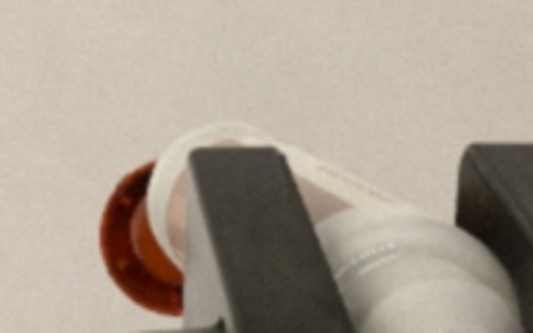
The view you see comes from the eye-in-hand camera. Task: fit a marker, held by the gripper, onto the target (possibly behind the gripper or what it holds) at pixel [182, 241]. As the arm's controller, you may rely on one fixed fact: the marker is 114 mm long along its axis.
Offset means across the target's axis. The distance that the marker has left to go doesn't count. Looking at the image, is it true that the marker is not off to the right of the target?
No
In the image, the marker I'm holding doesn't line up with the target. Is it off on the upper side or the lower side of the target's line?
upper
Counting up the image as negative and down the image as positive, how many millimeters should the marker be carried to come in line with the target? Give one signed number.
+4.6 mm
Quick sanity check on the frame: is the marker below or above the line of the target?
Above
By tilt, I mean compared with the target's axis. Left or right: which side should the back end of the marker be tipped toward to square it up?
Left
